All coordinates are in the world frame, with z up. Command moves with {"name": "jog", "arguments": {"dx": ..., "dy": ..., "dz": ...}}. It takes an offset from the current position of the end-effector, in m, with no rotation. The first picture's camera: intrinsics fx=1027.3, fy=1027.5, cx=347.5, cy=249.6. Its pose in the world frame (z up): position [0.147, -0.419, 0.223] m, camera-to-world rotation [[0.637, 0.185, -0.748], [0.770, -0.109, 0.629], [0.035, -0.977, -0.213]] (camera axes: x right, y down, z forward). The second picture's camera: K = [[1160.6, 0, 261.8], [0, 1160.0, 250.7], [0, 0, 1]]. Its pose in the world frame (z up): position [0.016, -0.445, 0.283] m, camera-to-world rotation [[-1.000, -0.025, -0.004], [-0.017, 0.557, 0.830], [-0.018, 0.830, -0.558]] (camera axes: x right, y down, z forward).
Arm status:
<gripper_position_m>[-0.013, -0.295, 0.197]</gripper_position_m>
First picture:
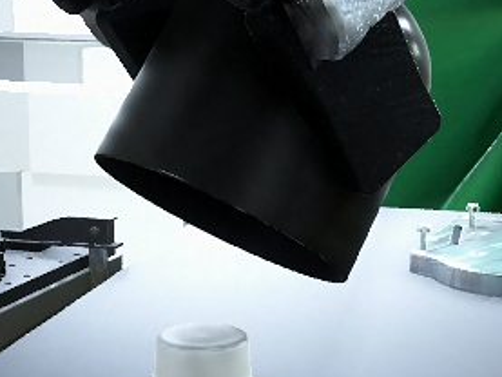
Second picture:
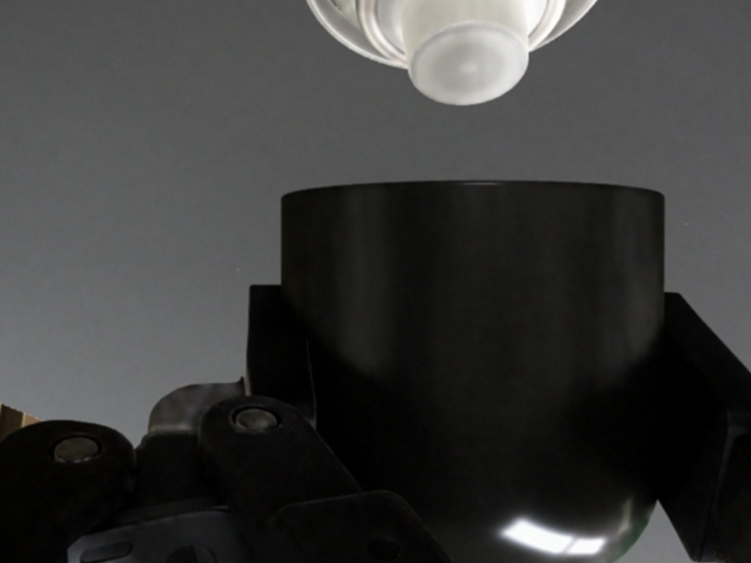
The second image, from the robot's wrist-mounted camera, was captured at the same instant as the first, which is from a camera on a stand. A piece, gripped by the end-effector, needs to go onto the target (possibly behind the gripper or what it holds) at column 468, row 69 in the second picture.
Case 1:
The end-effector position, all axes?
[-0.013, -0.295, 0.197]
